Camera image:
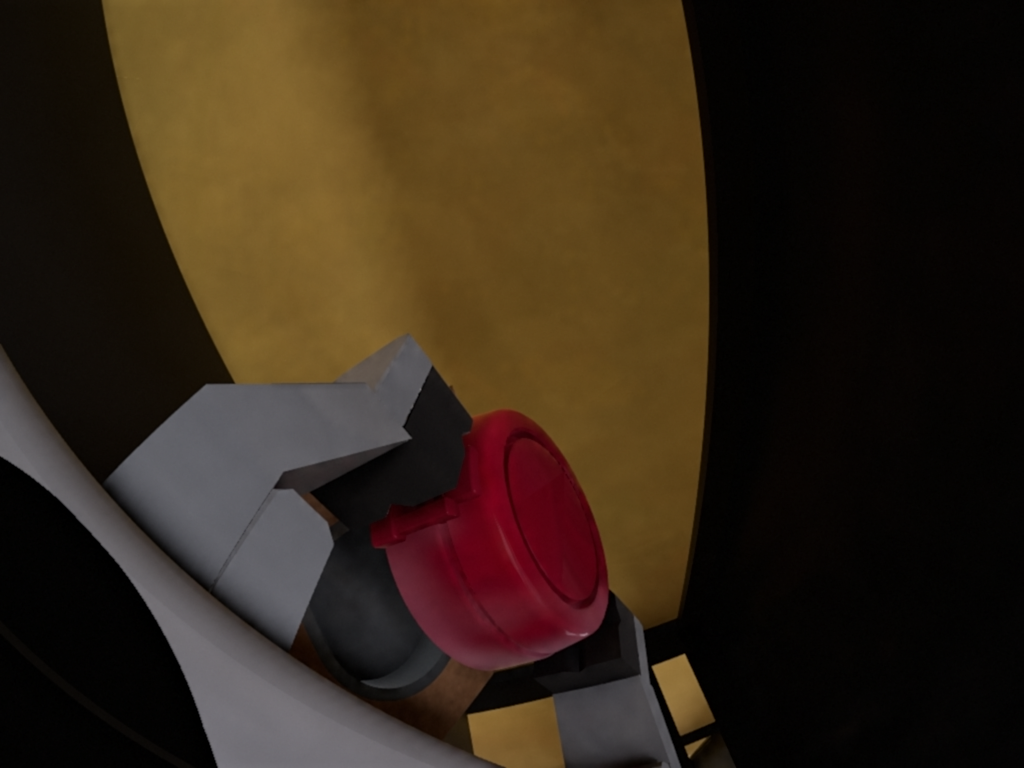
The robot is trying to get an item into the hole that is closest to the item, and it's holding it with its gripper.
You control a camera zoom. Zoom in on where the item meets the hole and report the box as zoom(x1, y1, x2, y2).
zoom(140, 148, 760, 768)
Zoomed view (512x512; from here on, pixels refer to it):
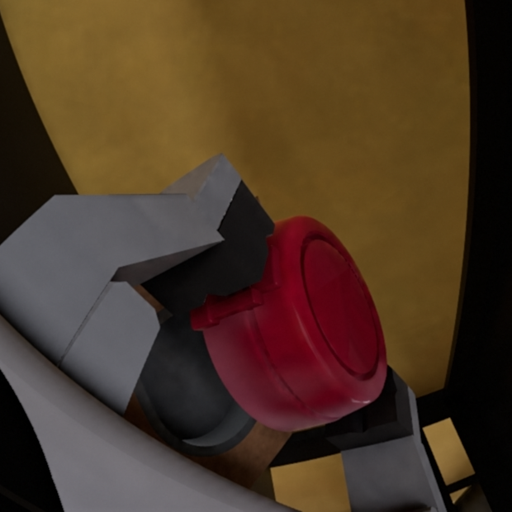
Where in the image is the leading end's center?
[268, 330]
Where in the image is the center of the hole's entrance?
[207, 374]
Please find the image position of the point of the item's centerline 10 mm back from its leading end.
[307, 316]
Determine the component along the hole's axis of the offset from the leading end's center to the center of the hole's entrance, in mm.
38
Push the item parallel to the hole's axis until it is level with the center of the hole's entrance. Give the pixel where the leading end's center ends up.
[168, 334]
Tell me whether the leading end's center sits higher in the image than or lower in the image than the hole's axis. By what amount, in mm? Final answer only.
11 mm higher
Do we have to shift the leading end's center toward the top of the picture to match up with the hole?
no
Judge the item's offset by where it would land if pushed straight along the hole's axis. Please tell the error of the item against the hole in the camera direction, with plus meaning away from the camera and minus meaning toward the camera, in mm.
-14 mm
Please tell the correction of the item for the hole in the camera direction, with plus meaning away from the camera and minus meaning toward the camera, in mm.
+14 mm
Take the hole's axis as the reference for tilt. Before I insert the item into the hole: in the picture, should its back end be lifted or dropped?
Dropped
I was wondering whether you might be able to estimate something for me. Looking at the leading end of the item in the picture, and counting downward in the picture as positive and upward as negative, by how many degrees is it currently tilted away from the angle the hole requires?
+14°
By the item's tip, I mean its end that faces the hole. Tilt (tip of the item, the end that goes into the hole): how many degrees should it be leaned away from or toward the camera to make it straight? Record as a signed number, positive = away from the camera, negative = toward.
6°
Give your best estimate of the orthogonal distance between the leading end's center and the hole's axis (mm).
18
